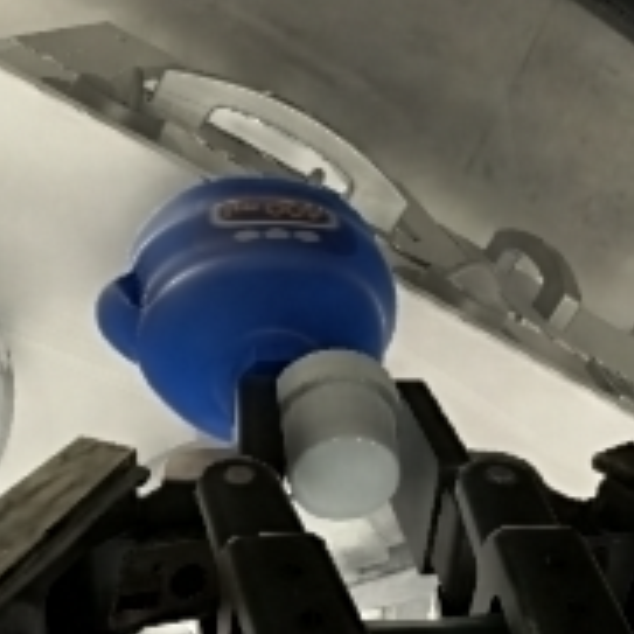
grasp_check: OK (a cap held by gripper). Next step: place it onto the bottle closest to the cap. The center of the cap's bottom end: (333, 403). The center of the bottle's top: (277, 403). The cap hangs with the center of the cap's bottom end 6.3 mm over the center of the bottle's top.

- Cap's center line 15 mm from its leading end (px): (339, 451)
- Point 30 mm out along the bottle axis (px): (284, 479)
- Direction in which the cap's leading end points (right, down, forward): [0.04, -0.37, 0.93]
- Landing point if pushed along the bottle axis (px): (329, 390)

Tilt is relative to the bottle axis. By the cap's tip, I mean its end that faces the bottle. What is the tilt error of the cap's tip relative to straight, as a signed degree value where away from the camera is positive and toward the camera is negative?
-8°

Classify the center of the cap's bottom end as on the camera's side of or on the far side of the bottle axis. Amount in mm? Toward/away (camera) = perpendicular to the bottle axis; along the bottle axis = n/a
1 mm to the camera's side

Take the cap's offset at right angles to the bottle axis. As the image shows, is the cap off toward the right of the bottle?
Yes

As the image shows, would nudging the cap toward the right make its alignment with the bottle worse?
Yes

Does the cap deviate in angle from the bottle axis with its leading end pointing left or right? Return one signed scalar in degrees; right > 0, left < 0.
2
